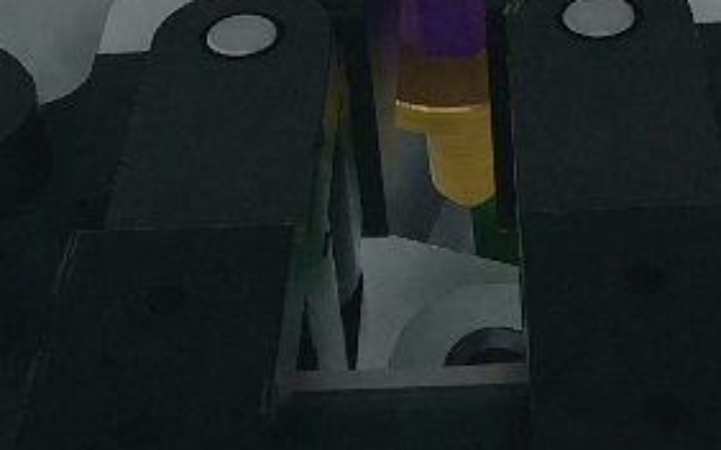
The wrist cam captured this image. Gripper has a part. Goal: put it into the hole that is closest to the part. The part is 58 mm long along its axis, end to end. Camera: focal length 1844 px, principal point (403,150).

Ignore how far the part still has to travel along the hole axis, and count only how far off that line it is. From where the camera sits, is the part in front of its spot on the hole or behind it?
behind
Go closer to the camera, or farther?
Closer.
